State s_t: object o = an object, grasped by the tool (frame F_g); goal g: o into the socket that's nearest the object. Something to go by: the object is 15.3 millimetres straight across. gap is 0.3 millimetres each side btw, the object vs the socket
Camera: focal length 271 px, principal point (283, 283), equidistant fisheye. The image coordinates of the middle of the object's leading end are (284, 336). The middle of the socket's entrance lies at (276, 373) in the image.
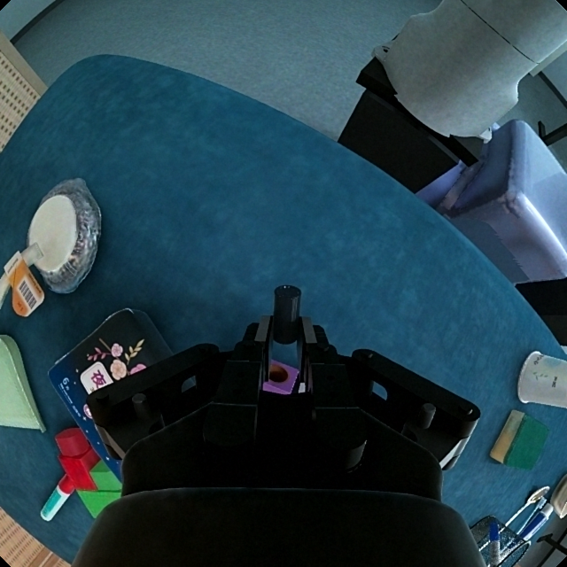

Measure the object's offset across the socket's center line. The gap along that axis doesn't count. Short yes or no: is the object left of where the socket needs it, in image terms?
Yes
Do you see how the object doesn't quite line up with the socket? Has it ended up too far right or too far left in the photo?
It's ended up too far left.
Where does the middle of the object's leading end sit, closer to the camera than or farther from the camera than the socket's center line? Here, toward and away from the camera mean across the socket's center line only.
closer
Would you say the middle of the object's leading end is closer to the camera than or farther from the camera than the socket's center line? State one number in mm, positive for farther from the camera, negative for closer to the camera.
-3
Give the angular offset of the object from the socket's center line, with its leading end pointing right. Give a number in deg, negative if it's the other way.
+11
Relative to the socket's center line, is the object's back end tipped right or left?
left
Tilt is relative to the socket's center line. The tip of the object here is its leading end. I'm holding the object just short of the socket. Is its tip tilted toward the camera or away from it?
Away from the camera.
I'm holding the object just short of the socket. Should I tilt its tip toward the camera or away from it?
Toward the camera.
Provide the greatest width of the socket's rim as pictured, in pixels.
23 px
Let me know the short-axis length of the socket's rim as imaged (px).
16 px
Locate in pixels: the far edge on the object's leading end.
(287, 329)
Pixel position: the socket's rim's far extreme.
(279, 366)
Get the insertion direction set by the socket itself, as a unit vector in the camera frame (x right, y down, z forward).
[-0.25, 0.87, 0.42]
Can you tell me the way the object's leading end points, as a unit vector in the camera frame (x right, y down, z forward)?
[-0.05, 0.89, 0.45]
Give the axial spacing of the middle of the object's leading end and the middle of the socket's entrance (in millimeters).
35 mm
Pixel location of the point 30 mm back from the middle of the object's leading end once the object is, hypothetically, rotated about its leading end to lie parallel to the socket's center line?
(298, 294)
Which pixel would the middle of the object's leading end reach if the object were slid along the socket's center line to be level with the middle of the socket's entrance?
(272, 375)
